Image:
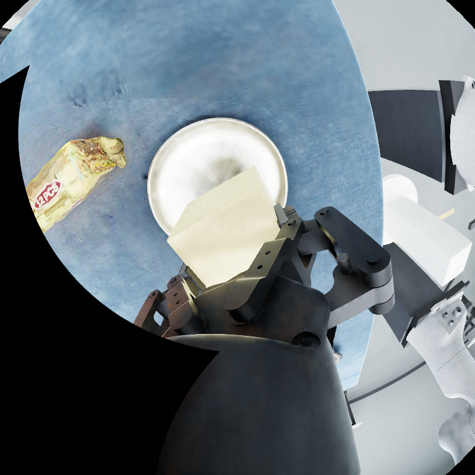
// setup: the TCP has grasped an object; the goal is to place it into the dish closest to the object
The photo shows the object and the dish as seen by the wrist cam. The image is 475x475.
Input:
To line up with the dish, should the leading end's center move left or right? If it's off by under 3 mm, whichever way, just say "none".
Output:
Left
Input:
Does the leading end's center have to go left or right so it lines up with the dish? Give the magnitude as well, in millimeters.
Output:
16.6 mm left
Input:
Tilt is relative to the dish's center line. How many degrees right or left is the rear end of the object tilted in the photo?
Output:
5° left.
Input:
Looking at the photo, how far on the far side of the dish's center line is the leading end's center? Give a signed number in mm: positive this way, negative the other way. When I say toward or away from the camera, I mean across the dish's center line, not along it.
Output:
22.4
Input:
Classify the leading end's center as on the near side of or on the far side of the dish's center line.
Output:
Far side
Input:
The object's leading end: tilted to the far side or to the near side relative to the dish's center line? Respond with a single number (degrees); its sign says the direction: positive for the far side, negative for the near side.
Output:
1
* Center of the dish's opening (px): (218,193)
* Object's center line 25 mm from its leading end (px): (239,227)
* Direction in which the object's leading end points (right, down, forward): [0.01, -0.49, 0.87]
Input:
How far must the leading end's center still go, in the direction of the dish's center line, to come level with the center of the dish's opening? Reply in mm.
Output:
Can't tell exactly at this size: probably 0 to 10 mm. A closer look would help.
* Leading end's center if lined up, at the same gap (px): (218,195)
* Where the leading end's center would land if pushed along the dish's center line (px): (238,213)
